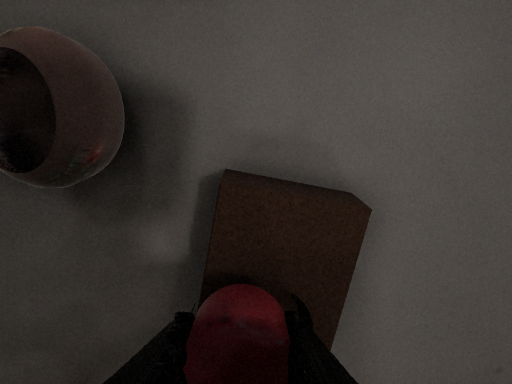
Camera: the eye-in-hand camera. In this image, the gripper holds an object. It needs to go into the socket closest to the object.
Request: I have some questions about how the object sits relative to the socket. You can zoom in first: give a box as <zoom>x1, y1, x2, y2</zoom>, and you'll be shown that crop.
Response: <zoom>70, 134, 320, 384</zoom>
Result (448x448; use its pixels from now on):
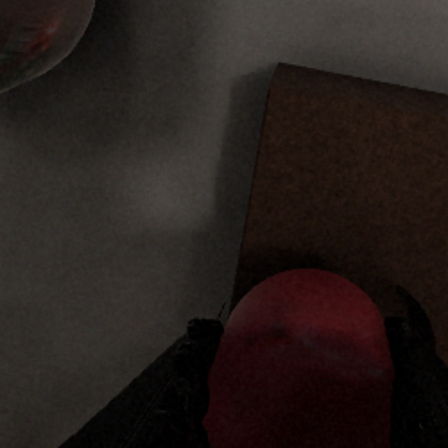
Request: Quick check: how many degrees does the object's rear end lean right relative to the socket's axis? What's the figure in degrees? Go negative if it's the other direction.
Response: -1
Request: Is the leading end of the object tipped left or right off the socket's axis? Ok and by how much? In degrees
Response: Right, 1°
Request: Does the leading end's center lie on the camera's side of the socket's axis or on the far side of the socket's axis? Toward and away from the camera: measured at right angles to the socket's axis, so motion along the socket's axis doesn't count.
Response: Camera's side
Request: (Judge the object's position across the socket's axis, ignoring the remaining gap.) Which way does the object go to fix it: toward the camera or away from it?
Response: Away from the camera, 7.5 mm.
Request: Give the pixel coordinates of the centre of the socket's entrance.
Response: (353, 363)
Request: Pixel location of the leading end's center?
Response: (303, 365)
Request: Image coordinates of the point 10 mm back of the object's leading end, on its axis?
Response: (300, 411)
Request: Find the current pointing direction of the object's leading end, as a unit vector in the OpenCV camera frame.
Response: [0.00, -0.23, 0.97]
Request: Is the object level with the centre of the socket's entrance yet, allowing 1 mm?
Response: No
